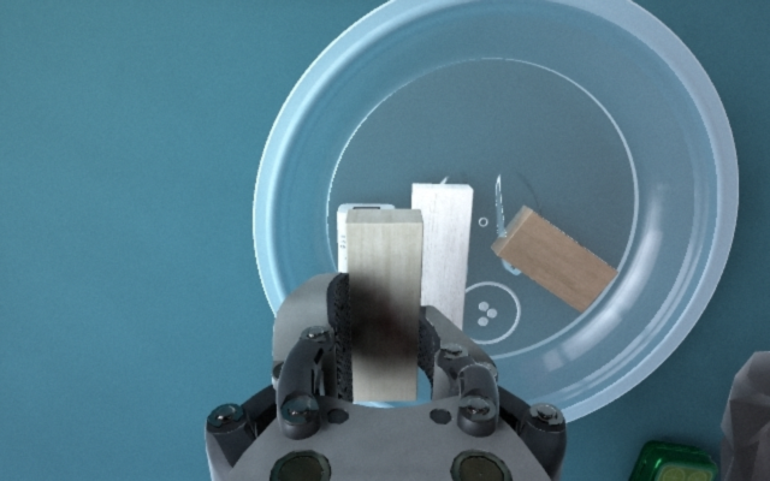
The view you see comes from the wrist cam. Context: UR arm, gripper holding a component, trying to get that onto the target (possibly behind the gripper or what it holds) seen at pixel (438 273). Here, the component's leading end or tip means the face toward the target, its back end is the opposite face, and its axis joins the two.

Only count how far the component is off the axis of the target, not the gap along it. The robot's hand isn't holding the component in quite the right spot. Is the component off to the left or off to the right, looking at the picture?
It's off to the left.
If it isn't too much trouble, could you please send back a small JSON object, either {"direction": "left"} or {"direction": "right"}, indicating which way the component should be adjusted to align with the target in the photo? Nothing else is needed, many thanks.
{"direction": "right"}
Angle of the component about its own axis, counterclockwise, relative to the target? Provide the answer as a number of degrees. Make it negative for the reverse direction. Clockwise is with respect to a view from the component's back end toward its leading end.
1
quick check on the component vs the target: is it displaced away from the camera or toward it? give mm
toward the camera, 6 mm
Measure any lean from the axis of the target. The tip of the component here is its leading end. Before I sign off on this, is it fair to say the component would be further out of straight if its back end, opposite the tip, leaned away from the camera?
Yes
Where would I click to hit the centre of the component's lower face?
[384, 302]
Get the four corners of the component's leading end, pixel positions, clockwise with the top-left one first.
[347, 208], [420, 208], [414, 379], [354, 379]
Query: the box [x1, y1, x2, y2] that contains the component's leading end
[347, 208, 420, 379]
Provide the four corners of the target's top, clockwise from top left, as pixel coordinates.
[413, 187], [474, 188], [461, 350], [406, 349]
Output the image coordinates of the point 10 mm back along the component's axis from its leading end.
[384, 315]
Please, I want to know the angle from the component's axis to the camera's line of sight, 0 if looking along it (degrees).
34°
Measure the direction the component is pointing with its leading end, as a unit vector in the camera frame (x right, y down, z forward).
[-0.01, -0.44, 0.90]
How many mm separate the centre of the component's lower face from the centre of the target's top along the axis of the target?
38 mm
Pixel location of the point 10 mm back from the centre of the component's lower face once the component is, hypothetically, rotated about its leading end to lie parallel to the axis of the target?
[384, 312]
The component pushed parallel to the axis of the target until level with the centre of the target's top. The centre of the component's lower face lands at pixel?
[384, 271]
